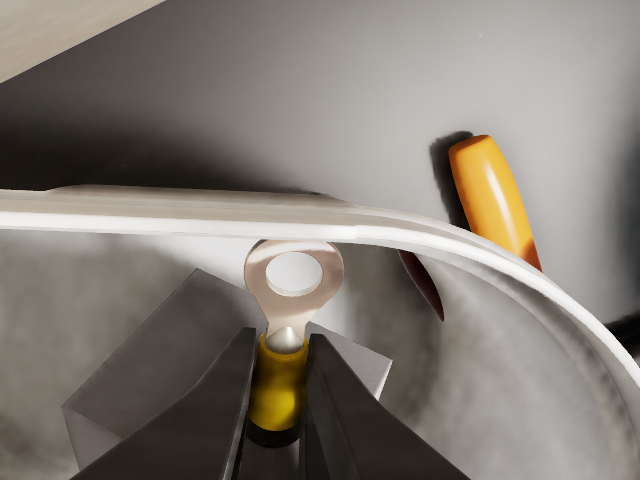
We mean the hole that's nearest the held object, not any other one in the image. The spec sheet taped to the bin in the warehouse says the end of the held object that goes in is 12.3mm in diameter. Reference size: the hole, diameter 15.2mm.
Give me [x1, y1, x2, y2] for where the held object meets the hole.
[90, 140, 430, 480]
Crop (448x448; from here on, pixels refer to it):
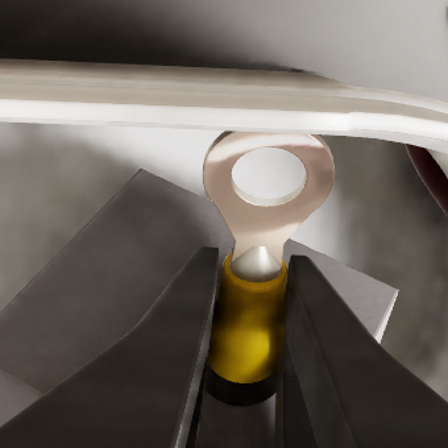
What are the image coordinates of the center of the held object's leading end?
(243, 351)
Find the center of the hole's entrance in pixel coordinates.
(241, 363)
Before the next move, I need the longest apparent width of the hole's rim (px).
91 px
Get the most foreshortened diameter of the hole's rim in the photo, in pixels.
81 px
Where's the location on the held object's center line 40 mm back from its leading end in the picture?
(272, 151)
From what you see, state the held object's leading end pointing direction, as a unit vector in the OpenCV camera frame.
[-0.14, 0.80, 0.58]
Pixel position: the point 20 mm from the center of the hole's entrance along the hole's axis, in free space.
(252, 291)
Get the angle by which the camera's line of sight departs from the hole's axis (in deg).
31°
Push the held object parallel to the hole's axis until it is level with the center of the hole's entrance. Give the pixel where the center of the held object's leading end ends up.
(239, 377)
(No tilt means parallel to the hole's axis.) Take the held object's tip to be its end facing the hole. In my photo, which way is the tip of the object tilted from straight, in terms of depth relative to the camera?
Toward the camera
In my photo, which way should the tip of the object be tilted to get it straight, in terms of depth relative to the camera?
Away from the camera
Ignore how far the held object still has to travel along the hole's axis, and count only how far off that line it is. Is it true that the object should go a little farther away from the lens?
Yes
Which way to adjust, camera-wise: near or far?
Far.
